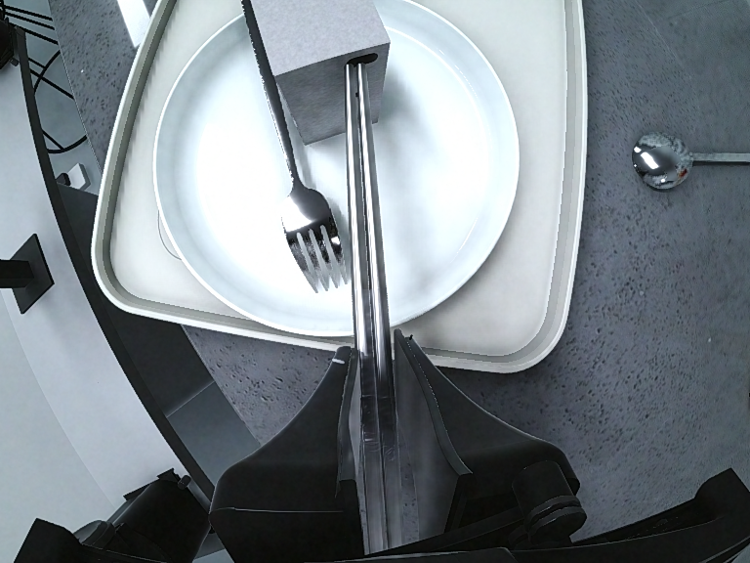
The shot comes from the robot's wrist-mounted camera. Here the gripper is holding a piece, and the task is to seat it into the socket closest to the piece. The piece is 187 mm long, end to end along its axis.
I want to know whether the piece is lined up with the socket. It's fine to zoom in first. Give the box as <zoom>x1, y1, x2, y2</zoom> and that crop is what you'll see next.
<zoom>300, 30, 410, 140</zoom>
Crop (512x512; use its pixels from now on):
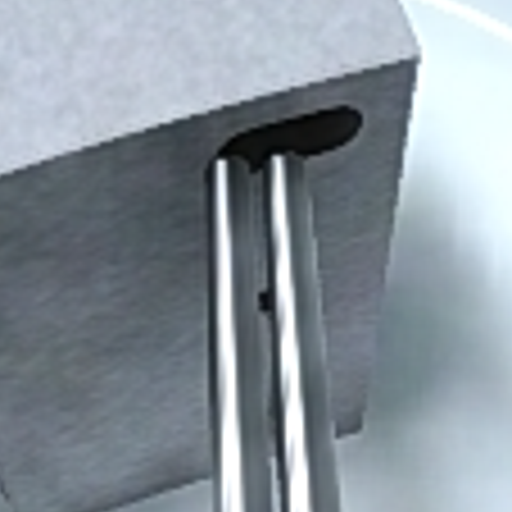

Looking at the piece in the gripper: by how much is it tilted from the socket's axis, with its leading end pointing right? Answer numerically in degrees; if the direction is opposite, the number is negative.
+15

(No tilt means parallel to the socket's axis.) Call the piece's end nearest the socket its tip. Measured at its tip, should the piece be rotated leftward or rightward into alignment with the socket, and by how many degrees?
Leftward, 15°

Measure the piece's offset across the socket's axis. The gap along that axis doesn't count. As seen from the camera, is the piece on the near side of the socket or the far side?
near

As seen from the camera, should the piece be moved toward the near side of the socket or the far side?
far

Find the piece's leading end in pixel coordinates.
(255, 160)

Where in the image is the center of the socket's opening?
(289, 141)

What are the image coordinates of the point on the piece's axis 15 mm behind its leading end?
(266, 345)

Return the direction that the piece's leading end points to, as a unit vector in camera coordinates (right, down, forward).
[-0.06, -1.00, -0.06]

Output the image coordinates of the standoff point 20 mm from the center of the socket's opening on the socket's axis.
(379, 372)

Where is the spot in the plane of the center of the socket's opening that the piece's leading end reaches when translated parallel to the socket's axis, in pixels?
(248, 142)

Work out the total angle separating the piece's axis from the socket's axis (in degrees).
15
